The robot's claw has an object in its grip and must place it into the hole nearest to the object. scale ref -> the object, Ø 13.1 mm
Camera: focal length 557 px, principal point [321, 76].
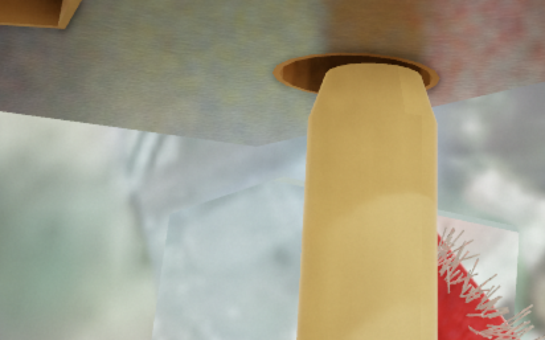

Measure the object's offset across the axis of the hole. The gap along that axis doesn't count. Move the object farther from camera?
Yes

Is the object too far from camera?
No

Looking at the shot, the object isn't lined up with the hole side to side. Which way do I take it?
Left
